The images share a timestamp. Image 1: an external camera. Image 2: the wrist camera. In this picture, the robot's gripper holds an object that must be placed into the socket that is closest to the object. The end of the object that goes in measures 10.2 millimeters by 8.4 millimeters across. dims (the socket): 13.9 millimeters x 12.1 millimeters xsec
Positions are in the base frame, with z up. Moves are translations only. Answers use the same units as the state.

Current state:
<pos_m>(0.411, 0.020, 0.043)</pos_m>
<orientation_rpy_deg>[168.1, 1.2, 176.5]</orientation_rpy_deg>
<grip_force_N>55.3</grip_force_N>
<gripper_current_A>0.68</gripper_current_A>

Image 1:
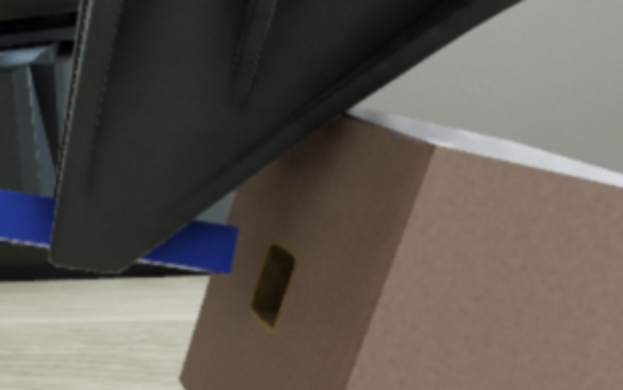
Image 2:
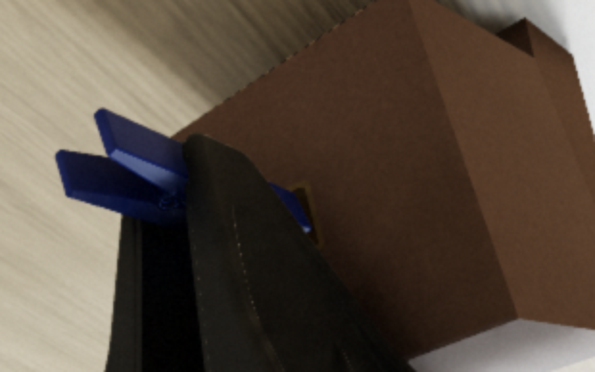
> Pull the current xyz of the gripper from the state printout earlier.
(0.411, 0.020, 0.043)
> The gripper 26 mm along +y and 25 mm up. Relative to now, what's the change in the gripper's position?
(0.000, 0.026, 0.025)
